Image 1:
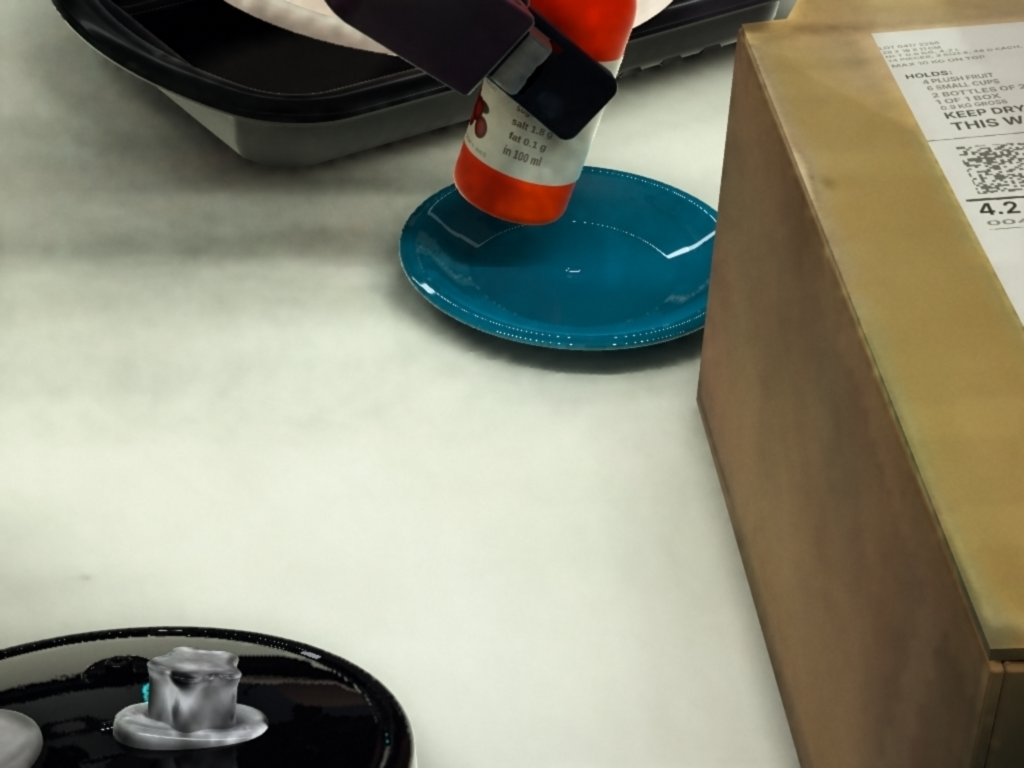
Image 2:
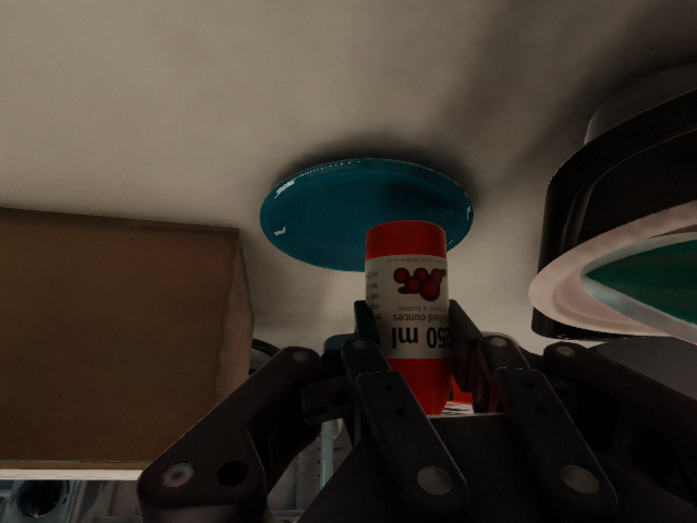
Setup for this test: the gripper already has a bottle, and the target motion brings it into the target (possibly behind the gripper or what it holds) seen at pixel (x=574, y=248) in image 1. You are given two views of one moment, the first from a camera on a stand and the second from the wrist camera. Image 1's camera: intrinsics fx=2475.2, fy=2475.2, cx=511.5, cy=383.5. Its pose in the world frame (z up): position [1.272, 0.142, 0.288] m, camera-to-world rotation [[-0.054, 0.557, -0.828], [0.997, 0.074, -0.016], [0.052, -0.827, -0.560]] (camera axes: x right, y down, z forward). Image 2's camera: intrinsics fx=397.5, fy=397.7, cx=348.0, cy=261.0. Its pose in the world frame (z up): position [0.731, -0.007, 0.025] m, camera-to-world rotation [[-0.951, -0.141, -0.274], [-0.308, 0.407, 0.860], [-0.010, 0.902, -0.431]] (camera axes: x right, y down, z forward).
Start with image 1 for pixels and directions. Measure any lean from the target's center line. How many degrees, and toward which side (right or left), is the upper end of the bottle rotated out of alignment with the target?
14° to the right
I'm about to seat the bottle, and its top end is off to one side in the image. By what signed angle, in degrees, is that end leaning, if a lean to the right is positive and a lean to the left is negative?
14°
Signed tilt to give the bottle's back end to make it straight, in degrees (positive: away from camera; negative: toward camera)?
-5°
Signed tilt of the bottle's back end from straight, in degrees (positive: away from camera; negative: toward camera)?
+5°
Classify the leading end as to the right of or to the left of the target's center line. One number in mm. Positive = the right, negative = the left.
-20.0
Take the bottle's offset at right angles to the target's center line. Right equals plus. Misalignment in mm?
-20.0 mm
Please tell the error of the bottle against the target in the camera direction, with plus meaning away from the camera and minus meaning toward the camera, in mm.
+10.5 mm
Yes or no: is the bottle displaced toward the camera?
No
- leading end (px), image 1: [506, 200]
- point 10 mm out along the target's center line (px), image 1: [576, 217]
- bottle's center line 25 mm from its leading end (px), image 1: [534, 122]
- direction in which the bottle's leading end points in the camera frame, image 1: [-0.30, 0.83, 0.47]
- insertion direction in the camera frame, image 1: [-0.05, 0.83, 0.56]
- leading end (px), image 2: [404, 228]
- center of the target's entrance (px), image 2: [365, 230]
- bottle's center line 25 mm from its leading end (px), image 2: [406, 287]
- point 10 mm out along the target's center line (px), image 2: [365, 249]
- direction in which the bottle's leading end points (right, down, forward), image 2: [0.00, -0.98, 0.18]
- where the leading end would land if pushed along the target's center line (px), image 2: [403, 212]
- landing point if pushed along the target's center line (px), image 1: [505, 224]
